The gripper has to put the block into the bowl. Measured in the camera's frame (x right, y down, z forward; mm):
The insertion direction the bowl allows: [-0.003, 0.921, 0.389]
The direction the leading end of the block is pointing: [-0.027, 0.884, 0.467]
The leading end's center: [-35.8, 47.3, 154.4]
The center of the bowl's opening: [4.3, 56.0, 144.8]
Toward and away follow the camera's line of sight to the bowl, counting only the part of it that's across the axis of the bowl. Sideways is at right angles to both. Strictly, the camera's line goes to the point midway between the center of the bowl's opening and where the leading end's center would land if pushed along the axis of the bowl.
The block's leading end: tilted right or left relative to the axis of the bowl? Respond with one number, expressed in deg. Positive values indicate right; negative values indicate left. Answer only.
-1

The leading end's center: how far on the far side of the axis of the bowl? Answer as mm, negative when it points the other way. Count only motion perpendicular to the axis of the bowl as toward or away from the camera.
17

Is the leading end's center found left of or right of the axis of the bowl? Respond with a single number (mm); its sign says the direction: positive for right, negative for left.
-38

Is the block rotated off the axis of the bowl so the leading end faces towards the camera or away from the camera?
Away
